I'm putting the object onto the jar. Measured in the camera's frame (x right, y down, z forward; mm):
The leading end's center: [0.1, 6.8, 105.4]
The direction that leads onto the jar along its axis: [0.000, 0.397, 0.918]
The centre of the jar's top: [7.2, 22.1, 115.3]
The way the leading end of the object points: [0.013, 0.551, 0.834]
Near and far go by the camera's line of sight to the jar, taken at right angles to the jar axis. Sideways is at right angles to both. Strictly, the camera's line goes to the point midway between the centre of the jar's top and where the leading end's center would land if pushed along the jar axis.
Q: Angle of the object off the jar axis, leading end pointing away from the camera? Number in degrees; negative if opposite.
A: -10
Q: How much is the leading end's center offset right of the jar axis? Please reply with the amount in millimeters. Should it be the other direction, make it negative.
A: -8
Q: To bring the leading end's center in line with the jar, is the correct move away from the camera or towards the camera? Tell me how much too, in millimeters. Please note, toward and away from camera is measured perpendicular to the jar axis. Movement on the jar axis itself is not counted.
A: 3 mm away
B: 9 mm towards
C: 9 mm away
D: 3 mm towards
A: B
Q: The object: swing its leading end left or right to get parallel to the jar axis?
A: left
